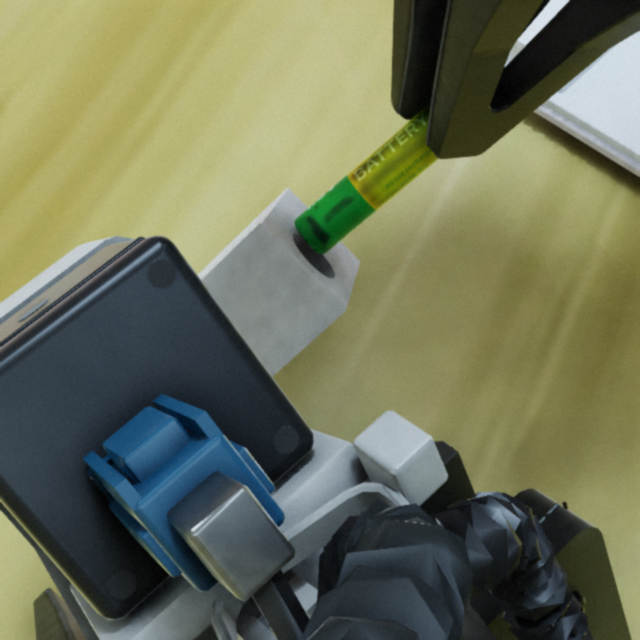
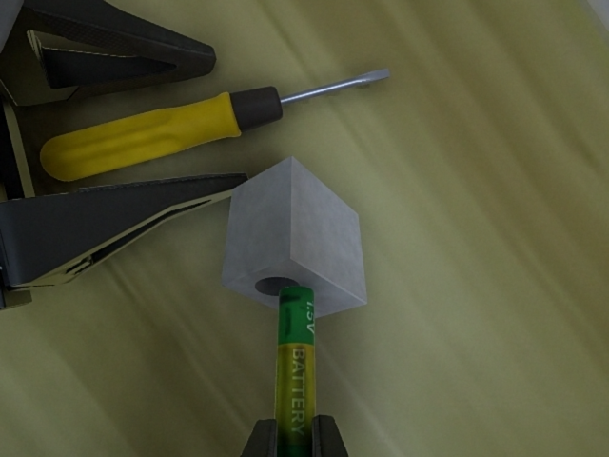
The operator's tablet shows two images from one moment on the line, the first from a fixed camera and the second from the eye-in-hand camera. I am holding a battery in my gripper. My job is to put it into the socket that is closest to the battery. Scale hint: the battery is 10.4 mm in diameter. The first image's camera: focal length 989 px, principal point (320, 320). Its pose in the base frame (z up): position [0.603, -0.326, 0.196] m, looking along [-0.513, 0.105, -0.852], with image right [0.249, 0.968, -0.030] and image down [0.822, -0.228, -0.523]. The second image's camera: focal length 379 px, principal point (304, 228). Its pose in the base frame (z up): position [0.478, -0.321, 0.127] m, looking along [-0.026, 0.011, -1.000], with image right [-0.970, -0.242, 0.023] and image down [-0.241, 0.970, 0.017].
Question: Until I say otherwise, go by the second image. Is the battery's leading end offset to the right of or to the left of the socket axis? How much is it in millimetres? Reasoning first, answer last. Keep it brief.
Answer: Leading end at (296, 291), socket at (277, 287)
Gap along the axis ≈ 0.6 mm
Pushed straight in, it lands at (296, 289)
Its miss has a component of 19.2 px right
Scale that way ≈ 3.42 px/mm
Offset = 19.2 / 3.42 = 5.6 mm
=> Right, 5.6 mm

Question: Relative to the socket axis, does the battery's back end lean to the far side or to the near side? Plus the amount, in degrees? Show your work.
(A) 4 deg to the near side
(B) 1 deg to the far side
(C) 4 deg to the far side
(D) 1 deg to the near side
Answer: If it were straight, the battery would be seen about 66° from end-on
It's seen about 70° from end-on
Its back end leans 70 - 66 = 4° to the far side, so its leading end points to the near side
=> C

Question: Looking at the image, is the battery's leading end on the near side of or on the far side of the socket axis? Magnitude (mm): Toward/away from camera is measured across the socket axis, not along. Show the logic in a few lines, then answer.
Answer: The second image: leading end at (296, 291), socket at (277, 287)
The first image: leading end at (308, 238), socket at (314, 255)
Let g be the gap along the axis, d the offset away from the second image's camera, and s the offset to the right in the second image
s ≈ 5.6 mm
In the second image it looks 1.1 mm out along the axis: 0.91 g + 0.42 d - 0.01 s = 1.1
In the first image it looks -3.8 mm across the axis (down is positive): 0.56 d - 0.83 s = -3.8
Solving: g = 0.6 mm, d = 1.5 mm
=> Far side, 1.5 mm
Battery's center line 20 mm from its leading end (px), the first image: (375, 180)
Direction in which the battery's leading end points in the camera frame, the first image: [-0.75, 0.62, 0.24]
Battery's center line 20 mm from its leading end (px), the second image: (295, 362)
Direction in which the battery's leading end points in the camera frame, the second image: [0.00, -0.87, 0.49]
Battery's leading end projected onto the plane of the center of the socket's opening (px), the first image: (306, 240)
